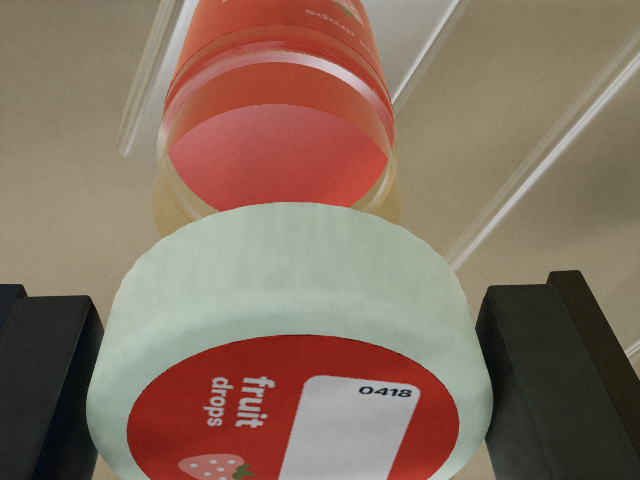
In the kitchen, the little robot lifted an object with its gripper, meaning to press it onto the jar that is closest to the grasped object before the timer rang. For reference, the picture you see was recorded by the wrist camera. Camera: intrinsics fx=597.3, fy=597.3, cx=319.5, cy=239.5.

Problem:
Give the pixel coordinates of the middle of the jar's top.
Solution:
[278, 216]

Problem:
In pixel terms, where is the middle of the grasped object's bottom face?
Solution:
[292, 340]

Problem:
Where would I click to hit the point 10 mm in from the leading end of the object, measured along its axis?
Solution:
[292, 393]

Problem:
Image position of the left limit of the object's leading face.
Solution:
[113, 340]

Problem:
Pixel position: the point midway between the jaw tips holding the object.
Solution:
[292, 290]

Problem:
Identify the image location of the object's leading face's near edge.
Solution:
[297, 199]

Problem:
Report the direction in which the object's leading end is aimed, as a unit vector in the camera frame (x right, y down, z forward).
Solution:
[-0.04, -0.64, 0.76]

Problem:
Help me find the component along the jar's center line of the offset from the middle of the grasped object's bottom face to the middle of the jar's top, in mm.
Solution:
28.6

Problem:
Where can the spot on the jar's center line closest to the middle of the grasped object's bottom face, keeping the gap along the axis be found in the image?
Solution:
[273, 330]

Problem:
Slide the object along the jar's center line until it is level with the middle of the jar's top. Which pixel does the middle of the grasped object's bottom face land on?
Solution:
[293, 226]

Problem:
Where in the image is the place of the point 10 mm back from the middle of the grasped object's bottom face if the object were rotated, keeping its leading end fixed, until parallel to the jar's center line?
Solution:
[291, 394]

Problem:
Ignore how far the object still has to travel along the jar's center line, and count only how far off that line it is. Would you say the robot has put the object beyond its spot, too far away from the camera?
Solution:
Yes

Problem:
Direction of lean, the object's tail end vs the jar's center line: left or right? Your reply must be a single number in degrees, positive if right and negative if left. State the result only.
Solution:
1
